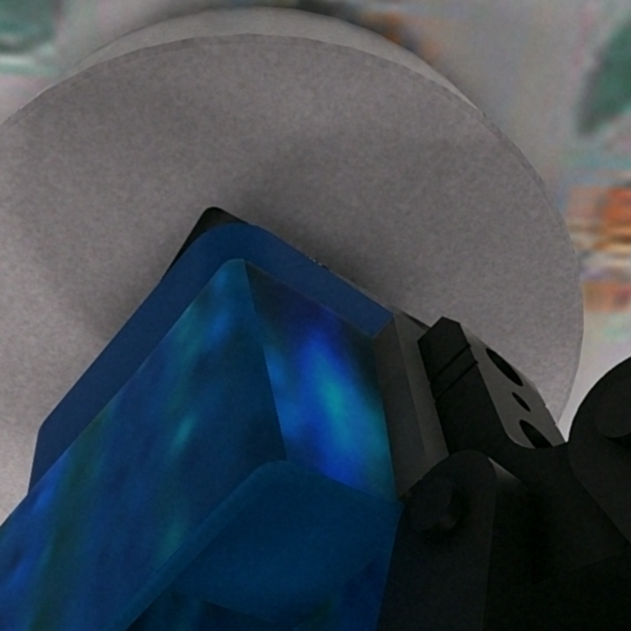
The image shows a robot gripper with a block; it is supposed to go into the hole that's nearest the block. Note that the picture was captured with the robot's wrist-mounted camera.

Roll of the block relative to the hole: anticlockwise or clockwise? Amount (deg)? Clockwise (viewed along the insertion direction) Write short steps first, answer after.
Across its leading end, its midline runs from (162, 505) to (365, 294)
Matched to the hole, that would run from (178, 509) to (350, 285)
So it's rolled about 7° clockwise
Answer: clockwise, 7 degrees
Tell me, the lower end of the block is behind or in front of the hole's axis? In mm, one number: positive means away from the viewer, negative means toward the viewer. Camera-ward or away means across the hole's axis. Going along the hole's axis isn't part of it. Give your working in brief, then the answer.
Leading end at (257, 406), hole at (263, 378)
Gap along the axis ≈ 27.5 mm
Pushed straight in, it lands at (258, 327)
Its miss has a component of 51.1 px toward the viewer
Scale that way ≈ 3.85 px/mm
Offset = 51.1 / 3.85 = 13.3 mm
Answer: -13.3
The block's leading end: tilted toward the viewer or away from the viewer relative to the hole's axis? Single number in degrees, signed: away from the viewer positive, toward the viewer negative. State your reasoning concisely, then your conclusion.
If it were straight, the block would be seen about 37° from end-on
It's seen about 43° from end-on
Its back end leans 43 - 37 = 6° away from the viewer, so its leading end points toward the viewer
Answer: -6
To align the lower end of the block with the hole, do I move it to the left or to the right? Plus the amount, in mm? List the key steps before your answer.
Leading end at (257, 406), hole at (263, 378)
Gap along the axis ≈ 27.5 mm
Pushed straight in, it lands at (258, 327)
Its miss has a component of 5.3 px to the left
Scale that way ≈ 4.61 px/mm
Offset = 5.3 / 4.61 = 1.1 mm
Answer: right, 1.1 mm
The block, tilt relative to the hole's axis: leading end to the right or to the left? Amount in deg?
left, 8 degrees
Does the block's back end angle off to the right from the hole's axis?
yes
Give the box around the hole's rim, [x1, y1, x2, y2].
[73, 200, 454, 516]
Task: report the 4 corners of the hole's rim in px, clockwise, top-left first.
(211, 200), (454, 341), (303, 516), (73, 417)
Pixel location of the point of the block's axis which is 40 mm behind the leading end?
(294, 607)
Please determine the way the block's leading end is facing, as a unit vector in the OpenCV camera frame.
[-0.22, -0.55, 0.81]
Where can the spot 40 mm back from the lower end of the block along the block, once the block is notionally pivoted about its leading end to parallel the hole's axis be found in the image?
(254, 594)
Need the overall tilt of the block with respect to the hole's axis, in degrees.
9 degrees
